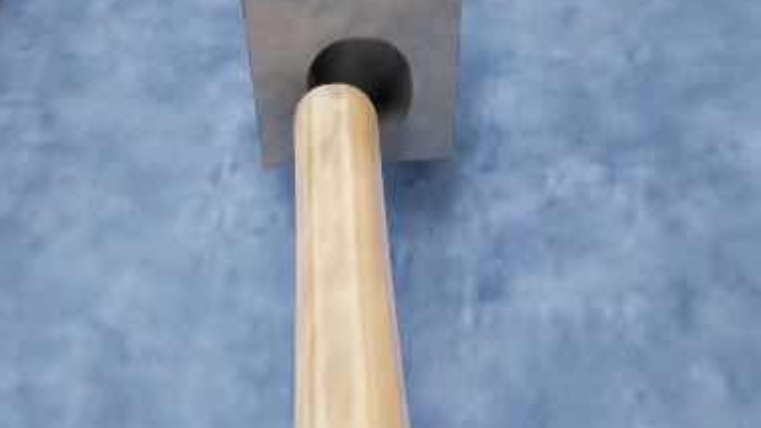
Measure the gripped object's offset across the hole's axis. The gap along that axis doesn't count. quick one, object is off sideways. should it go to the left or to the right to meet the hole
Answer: to the right

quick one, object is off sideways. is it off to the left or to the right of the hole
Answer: to the left

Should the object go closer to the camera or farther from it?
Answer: Closer

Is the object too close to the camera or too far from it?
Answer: Too far
